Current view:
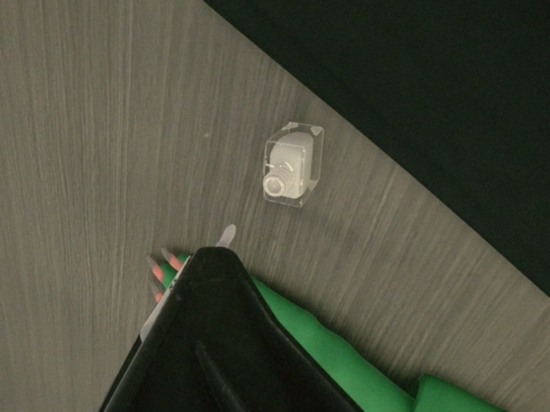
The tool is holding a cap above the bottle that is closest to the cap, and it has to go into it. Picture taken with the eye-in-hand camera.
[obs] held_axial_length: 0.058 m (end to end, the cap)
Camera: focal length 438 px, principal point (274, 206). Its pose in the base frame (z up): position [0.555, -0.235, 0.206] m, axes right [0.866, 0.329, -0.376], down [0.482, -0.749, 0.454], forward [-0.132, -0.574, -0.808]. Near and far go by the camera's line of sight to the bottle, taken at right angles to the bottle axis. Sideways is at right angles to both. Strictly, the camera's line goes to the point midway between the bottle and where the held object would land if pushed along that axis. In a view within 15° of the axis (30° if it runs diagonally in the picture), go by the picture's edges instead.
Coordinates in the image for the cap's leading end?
(233, 227)
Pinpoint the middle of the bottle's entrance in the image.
(273, 186)
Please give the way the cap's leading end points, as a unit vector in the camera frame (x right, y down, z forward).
[0.22, -0.50, 0.84]
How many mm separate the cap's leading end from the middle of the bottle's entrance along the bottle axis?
39.5 mm
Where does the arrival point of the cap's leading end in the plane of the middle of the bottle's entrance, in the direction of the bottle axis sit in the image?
(273, 183)
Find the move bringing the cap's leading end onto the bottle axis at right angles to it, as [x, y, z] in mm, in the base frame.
[0.6, -1.6, 0.0]
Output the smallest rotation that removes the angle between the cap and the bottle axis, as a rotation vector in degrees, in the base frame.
[2, -9, 0]
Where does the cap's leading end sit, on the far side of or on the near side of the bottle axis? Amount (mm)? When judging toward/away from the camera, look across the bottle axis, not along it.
1.4 mm to the near side
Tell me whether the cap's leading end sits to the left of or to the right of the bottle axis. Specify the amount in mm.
1.1 mm left
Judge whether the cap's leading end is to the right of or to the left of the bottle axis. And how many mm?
1.1 mm left
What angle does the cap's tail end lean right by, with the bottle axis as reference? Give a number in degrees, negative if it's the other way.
8
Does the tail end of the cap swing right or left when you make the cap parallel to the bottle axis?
Left
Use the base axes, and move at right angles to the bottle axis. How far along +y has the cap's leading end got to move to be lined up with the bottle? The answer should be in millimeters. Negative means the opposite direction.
-1.6
